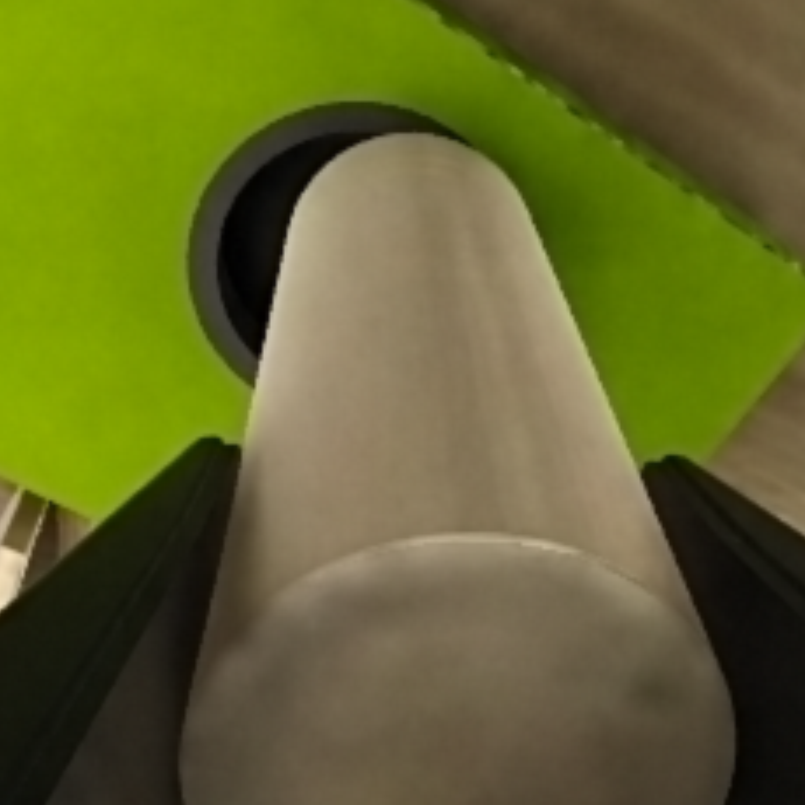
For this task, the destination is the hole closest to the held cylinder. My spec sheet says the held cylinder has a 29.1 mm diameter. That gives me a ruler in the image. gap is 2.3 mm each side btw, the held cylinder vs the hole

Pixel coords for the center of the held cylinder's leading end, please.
(411, 256)
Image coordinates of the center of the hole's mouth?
(357, 270)
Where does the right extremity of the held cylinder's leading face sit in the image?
(533, 234)
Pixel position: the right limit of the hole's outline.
(493, 243)
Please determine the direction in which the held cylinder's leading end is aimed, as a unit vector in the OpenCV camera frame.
[-0.06, -0.43, 0.90]
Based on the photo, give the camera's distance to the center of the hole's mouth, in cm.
15.0 cm
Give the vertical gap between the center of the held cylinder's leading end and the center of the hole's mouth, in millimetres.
4 mm
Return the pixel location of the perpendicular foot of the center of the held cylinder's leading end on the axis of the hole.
(359, 283)
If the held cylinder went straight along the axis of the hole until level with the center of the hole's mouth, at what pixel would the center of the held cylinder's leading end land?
(408, 244)
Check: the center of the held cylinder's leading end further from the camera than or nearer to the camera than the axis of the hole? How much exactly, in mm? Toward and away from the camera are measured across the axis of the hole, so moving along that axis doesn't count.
Nearer, 2 mm
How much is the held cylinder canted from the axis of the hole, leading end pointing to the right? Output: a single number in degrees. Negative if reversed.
3
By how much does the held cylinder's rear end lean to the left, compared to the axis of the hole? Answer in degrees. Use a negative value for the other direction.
3
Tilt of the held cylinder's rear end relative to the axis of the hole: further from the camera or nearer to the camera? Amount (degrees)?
Nearer, 2°
